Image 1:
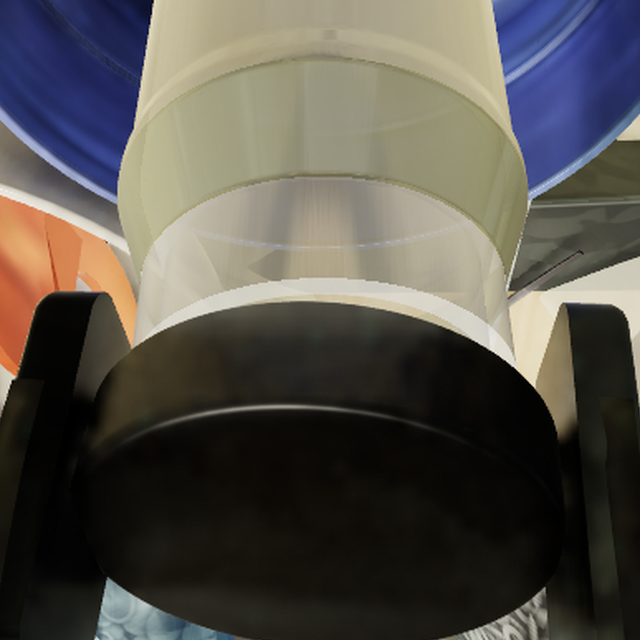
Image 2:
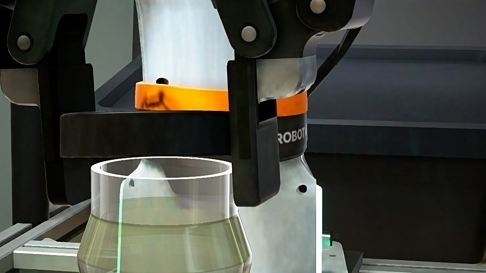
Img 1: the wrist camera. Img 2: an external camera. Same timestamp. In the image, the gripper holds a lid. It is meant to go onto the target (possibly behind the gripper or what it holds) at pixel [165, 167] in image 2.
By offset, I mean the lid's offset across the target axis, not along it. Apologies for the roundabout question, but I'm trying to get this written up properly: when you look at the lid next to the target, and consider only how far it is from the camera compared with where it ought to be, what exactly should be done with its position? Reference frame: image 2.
Move it farther from the camera
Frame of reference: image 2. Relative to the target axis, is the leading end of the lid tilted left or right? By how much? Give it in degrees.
Right, 1°
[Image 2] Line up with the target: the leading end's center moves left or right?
Right
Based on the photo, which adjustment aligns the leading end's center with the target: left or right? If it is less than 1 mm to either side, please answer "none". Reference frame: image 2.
Right
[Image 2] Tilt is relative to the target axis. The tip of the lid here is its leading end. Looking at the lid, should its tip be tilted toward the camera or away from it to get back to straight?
away
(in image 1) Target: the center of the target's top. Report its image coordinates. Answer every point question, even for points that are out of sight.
[323, 393]
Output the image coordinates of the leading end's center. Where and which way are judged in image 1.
[323, 456]
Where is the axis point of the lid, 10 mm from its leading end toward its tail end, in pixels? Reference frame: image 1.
[316, 538]
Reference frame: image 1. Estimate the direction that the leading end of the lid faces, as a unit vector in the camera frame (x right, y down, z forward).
[0.06, -0.75, 0.66]
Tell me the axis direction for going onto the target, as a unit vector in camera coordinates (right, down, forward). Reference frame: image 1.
[-0.01, -0.83, 0.56]
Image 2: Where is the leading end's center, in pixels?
[154, 156]
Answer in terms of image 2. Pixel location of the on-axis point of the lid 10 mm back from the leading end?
[154, 119]
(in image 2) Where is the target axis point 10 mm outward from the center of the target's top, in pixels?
[165, 130]
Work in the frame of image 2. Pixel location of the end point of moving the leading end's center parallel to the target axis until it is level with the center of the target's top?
[154, 170]
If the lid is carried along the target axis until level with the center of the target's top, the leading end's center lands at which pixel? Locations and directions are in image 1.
[323, 424]
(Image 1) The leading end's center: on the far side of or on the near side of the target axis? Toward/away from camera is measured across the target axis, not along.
Far side
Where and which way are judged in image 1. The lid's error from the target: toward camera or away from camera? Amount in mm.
Away from camera, 6.8 mm.
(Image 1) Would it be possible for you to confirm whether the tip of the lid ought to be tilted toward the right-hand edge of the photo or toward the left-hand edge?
It ought to be tilted toward the left-hand edge.
